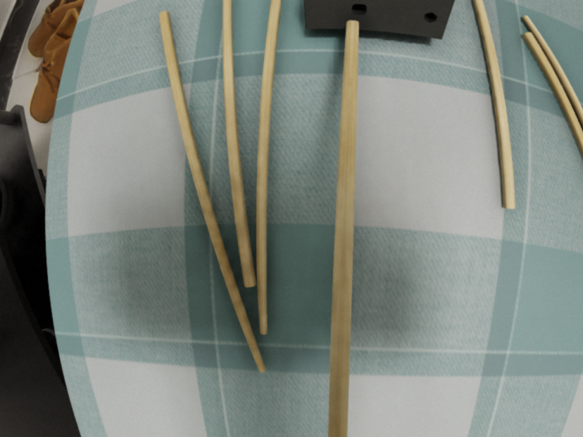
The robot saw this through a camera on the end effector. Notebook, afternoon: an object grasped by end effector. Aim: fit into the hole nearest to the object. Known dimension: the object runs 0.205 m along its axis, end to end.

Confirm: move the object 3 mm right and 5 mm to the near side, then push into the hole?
Not yet. Swing the object's rear end 2.6 degrees to the far side, pivoting on its leading end. Then make that move, and push it straight in.

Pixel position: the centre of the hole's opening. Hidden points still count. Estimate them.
(359, 9)

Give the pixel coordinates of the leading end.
(352, 24)

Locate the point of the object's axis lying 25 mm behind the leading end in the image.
(351, 54)

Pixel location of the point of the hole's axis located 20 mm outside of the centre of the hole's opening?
(358, 32)

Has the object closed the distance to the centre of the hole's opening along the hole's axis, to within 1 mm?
No

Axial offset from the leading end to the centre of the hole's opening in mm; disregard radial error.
5 mm

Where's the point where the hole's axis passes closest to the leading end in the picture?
(359, 15)

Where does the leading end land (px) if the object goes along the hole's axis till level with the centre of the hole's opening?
(352, 18)

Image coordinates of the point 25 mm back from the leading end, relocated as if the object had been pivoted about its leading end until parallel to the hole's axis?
(351, 57)
